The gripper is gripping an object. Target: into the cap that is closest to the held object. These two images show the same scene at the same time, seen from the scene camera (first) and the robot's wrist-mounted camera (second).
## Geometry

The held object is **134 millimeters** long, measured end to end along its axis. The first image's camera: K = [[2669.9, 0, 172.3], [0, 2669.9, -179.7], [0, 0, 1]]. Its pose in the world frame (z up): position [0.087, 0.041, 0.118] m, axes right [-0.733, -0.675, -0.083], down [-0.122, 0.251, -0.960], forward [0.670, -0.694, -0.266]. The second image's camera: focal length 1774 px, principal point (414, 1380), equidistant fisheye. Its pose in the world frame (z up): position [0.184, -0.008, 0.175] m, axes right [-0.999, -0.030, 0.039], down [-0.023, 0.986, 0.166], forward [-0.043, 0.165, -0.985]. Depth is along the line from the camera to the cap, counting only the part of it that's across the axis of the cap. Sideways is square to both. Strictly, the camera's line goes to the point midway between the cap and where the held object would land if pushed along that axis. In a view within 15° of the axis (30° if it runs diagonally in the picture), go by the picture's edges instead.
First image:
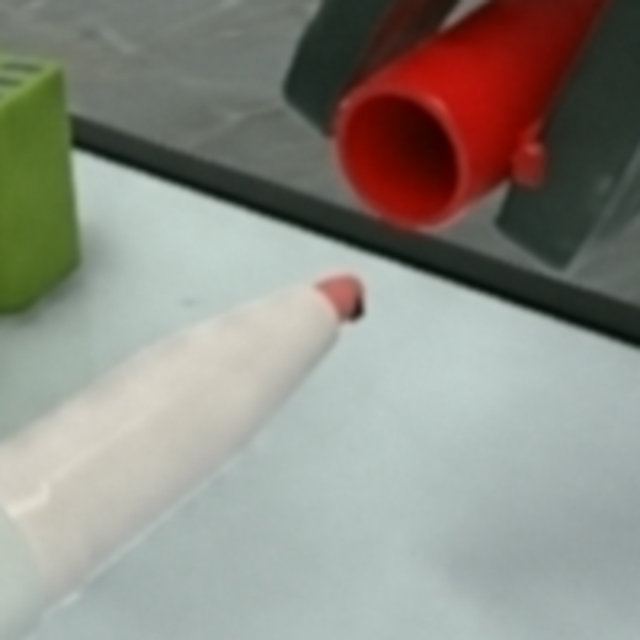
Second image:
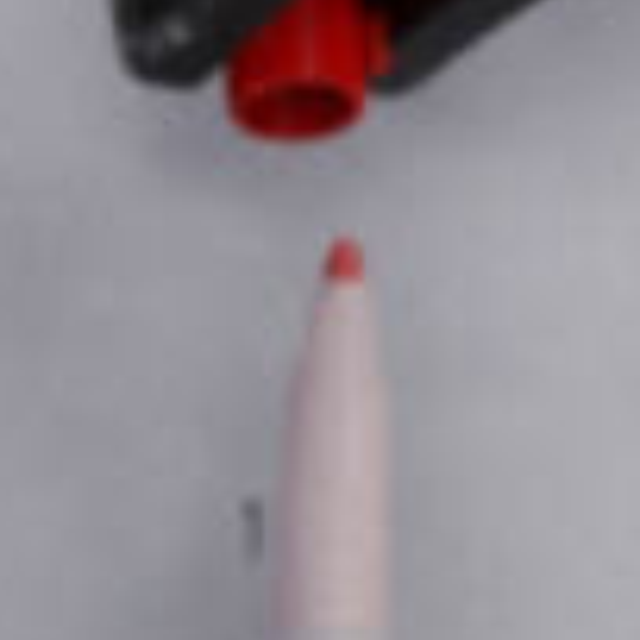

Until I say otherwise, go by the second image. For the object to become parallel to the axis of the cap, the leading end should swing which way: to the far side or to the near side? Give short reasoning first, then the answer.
If it were straight, the object would be seen about 64° from end-on
It's seen about 68° from end-on
Its back end leans 68 - 64 = 4° to the far side, so its leading end points to the near side
So: Far side

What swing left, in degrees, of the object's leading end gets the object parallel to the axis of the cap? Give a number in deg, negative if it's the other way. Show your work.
Leading end at (345, 240)
20 mm back along its center line: (335, 478)
If it were straight, that would be at (364, 472)
The difference has a component of 29.0 px left
At about 13.45 px/mm, that's 29.0 / 13.45 = 2.2 mm
Its back end leans asin(2.2 / 20) = 6° that way, so its leading end points right
So: 6

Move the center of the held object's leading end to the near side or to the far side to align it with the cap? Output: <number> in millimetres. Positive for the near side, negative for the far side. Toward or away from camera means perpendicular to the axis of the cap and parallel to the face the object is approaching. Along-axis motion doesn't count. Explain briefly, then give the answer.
The second image: leading end at (345, 240), cap at (297, 110)
The first image: leading end at (358, 284), cap at (401, 156)
Let g be the gap along the axis, d the offset away from the second image's camera, and s the offset to the right in the second image
s ≈ 2.9 mm
In the second image it looks 10.8 mm out along the axis: 0.86 g + 0.51 d - 0.01 s = 10.8
In the first image it looks 4.9 mm across the axis (down is positive): 0.8 d + 0.6 s = 4.9
Solving: g = 10.2 mm, d = 4.0 mm
So: 4.0
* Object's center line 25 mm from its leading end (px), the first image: (80, 487)
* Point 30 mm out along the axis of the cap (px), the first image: (120, 354)
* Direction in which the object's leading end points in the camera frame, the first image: [0.67, -0.33, 0.67]
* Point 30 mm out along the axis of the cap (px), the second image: (323, 455)
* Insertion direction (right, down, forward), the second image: [-0.08, -0.98, -0.18]
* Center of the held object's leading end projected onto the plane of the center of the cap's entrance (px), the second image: (337, 131)
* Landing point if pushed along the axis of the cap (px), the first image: (444, 220)

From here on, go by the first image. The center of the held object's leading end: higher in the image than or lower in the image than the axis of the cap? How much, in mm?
Lower, 4.9 mm
